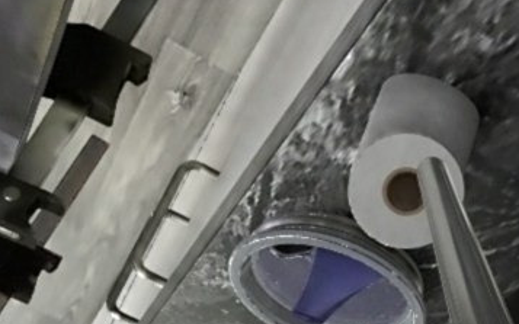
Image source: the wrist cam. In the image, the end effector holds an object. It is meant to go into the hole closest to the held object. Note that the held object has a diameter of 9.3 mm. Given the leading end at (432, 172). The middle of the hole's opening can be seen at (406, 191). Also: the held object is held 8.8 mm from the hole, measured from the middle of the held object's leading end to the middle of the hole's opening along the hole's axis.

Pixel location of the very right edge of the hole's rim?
(426, 191)
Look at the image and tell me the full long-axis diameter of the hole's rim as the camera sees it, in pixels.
40 px
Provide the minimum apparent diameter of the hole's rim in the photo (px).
40 px
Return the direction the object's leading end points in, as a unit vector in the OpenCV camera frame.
[-0.06, -0.31, 0.95]
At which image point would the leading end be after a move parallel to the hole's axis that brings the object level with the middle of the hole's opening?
(430, 168)
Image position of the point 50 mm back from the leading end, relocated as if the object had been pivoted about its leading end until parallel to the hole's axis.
(444, 200)
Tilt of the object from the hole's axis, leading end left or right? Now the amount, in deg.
0 degrees
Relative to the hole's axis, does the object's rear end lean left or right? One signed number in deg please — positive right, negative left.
0
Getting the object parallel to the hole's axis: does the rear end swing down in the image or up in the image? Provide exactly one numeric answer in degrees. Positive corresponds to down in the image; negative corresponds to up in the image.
-2
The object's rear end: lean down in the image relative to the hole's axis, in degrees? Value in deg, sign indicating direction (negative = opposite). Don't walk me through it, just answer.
2
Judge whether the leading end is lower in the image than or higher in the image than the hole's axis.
Higher
